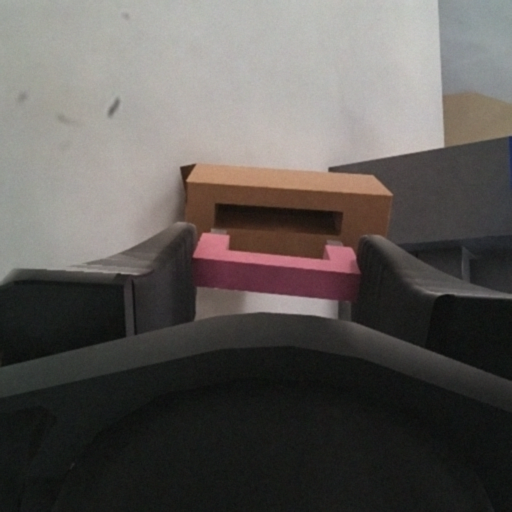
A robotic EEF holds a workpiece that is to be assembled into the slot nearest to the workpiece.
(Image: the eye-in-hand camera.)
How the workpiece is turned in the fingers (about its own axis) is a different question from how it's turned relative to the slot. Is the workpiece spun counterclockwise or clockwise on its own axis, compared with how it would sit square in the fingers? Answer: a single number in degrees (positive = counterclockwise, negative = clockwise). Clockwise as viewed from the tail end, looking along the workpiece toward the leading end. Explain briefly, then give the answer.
Across its leading end, its midline runs from (215,232) to (335,244)
Square in the fingers, that would run from (214,234) to (335,241)
So it's rolled about 3° clockwise
=> -3

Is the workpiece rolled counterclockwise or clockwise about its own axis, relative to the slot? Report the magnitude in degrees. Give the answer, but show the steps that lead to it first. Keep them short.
Across its leading end, its midline runs from (215,232) to (335,244)
Matched to the slot, that would run from (214,233) to (335,242)
So it's rolled about 2° clockwise
=> Clockwise, 2°

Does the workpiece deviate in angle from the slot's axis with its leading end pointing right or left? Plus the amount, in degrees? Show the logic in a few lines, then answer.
Leading end at (275,238)
30 mm back along its center line: (276,267)
If it were straight, that would be at (278,270)
The difference has a component of 1.9 px left
At about 3.68 px/mm, that's 1.9 / 3.68 = 0.5 mm
Its tail end leans asin(0.5 / 30) = 1° that way, so its leading end points right
=> Right, 1°

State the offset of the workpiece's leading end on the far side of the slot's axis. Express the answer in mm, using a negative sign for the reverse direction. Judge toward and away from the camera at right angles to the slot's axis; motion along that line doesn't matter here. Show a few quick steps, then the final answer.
Leading end at (275,238), slot at (278,219)
Gap along the axis ≈ 16.6 mm
Pushed straight in, it lands at (273,224)
Its miss has a component of 4.3 px away from the camera
Scale that way ≈ 2.76 px/mm
Offset = 4.3 / 2.76 = 1.6 mm
=> 1.6

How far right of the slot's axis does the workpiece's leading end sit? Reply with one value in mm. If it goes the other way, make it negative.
-1.7
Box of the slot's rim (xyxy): [213, 203, 343, 235]
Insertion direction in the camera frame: [0.00, -0.32, 0.95]
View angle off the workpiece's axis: 16°
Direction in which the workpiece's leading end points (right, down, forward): [0.02, -0.30, 0.95]
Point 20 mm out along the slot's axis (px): (280,236)
